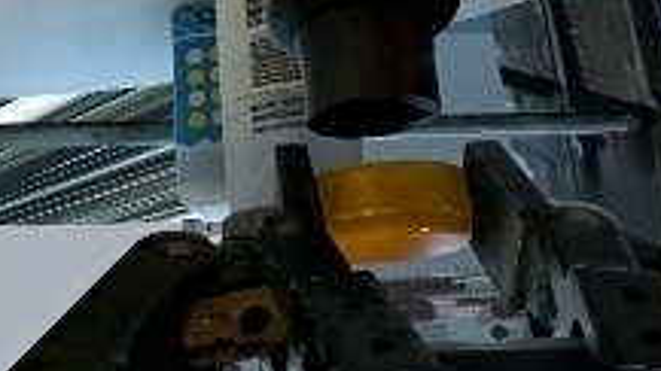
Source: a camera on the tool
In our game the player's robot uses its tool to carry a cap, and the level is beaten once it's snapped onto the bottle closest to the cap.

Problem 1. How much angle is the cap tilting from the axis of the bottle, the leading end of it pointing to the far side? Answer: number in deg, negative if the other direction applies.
+2
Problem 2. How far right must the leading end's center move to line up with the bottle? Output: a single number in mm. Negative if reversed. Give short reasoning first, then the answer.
Leading end at (379, 186), bottle at (373, 119)
Gap along the axis ≈ 15.8 mm
Pushed straight on, it lands at (372, 122)
Its miss has a component of 1.7 px left
Scale that way ≈ 4.27 px/mm
Offset = 1.7 / 4.27 = 0.4 mm
So: +0.4
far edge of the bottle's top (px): (375, 137)
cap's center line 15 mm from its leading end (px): (386, 249)
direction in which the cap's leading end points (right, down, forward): [-0.06, -0.96, 0.28]
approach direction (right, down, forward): [-0.07, -0.97, 0.24]
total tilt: 2°
